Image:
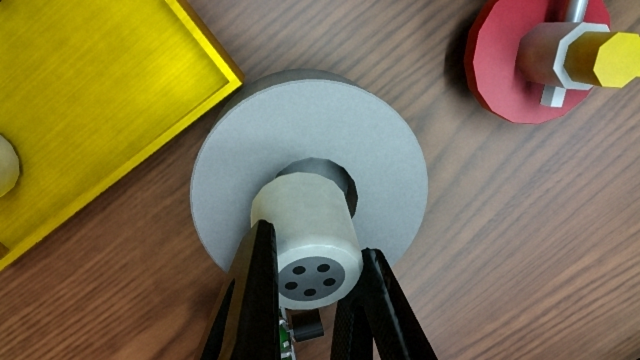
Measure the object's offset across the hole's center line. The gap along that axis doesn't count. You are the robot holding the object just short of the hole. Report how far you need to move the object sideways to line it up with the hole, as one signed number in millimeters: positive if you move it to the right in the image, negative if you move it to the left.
+5 mm

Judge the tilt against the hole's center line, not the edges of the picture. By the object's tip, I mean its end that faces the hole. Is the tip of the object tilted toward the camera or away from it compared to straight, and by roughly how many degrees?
Toward the camera, 19°

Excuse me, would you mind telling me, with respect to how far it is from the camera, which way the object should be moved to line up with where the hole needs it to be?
Farther from the camera
